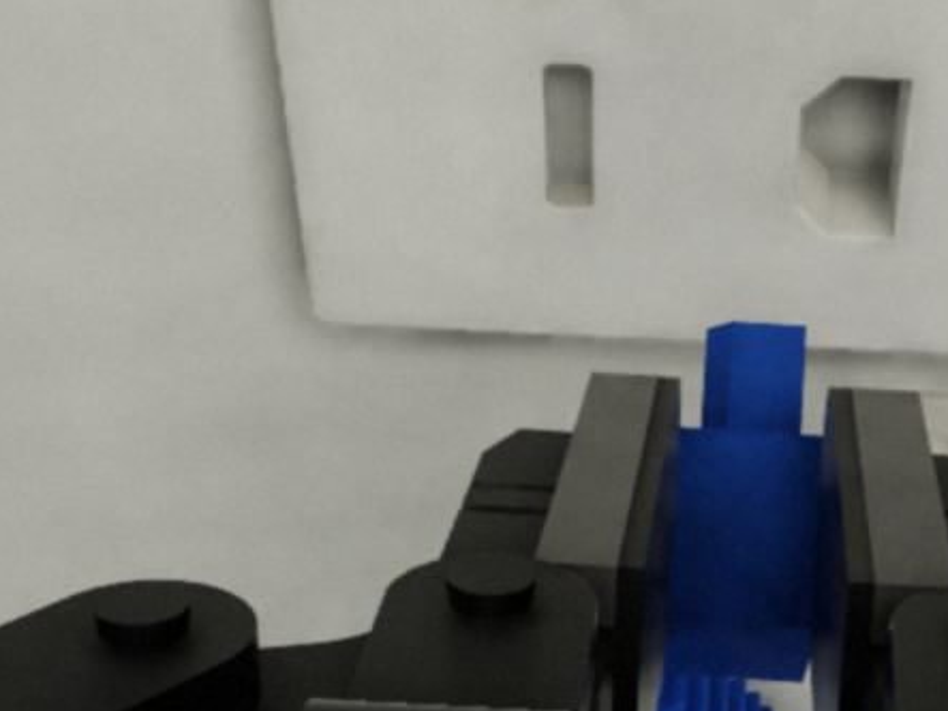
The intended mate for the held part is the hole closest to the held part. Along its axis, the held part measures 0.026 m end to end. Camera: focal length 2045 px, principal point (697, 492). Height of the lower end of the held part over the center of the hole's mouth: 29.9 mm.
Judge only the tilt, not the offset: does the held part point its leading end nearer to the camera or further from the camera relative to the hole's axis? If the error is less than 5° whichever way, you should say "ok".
nearer

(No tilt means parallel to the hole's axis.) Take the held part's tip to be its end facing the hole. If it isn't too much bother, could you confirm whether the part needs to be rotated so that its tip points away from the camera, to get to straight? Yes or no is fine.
Yes

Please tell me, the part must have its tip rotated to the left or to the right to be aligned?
To the left.

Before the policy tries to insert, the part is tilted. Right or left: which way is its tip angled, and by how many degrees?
Right, 2 degrees

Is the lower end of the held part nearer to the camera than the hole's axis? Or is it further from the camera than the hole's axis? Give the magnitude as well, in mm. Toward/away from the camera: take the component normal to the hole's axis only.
nearer, 0.8 mm

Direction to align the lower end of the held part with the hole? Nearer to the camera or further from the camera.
further

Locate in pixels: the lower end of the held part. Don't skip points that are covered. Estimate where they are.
(752, 358)

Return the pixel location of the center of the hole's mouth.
(849, 160)

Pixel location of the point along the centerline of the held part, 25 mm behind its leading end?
(736, 642)

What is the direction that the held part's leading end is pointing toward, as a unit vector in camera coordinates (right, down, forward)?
[0.06, -0.96, 0.29]

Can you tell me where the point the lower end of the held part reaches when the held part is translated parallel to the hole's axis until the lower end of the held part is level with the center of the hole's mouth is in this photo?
(761, 153)
